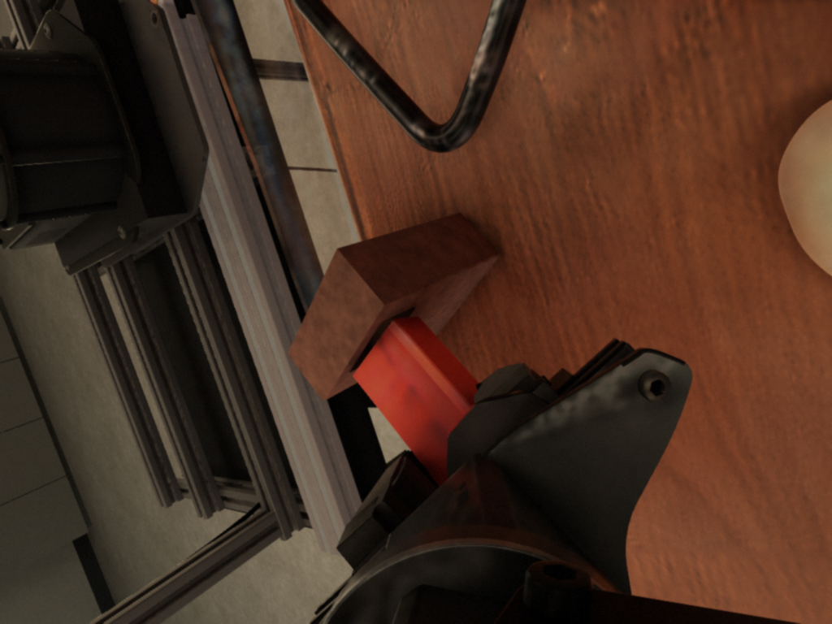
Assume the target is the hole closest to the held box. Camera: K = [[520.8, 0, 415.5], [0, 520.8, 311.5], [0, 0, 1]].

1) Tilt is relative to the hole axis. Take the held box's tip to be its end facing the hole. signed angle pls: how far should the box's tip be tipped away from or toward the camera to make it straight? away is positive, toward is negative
-7.6°

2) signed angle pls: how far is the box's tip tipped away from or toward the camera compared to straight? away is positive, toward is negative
+7.6°

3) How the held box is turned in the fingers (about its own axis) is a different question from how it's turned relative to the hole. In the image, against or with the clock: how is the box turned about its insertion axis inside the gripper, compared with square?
against the clock

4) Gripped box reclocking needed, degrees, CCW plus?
-20.2°

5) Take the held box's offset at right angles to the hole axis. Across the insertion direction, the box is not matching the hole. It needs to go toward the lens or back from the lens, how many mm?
Back from the lens, 3 mm.

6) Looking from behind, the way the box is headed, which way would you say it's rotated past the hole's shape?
Clockwise.
